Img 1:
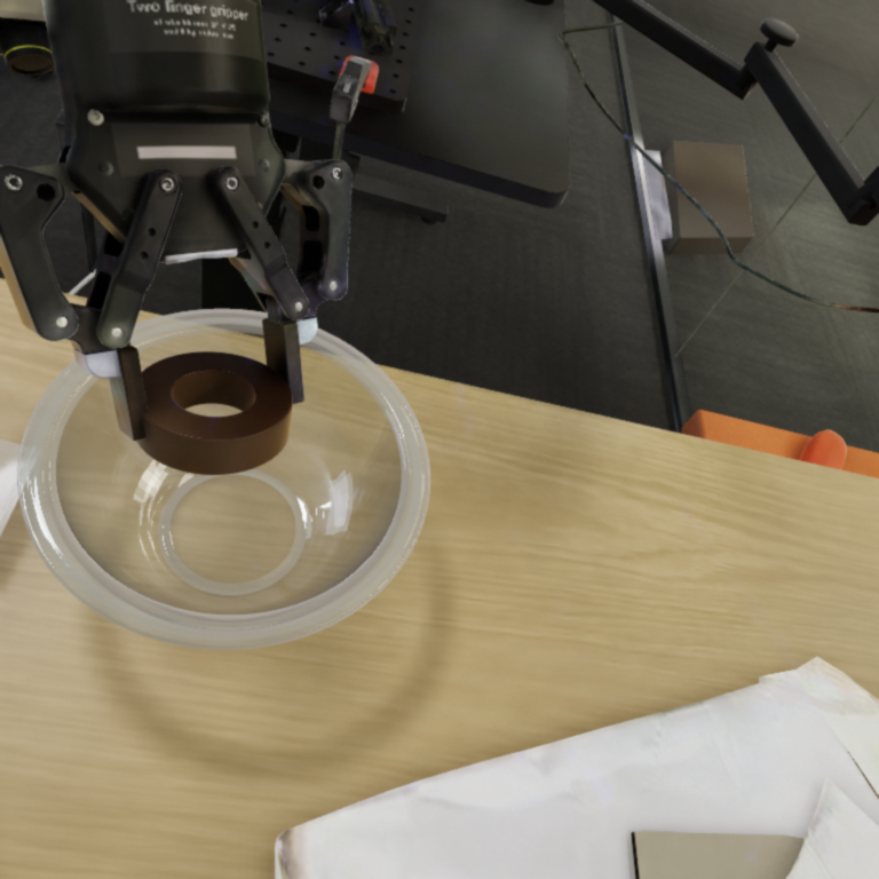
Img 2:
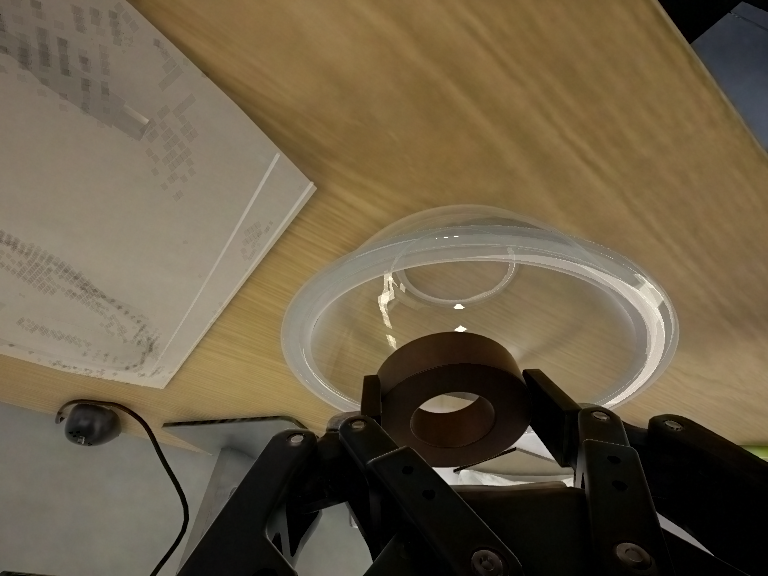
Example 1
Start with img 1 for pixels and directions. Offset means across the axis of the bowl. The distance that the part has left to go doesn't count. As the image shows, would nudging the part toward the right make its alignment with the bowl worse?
No
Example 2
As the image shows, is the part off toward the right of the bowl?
No
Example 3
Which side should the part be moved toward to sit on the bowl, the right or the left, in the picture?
right
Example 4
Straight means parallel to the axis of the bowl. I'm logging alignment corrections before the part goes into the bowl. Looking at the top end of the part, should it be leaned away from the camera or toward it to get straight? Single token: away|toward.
toward
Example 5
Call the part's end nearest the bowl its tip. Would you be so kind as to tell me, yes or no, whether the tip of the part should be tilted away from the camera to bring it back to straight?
Yes
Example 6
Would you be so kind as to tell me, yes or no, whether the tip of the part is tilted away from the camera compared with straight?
No
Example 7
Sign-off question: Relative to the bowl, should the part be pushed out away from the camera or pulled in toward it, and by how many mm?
In toward the camera, 4 mm
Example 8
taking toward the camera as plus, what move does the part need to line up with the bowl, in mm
+4 mm
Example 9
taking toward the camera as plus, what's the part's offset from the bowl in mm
-4 mm
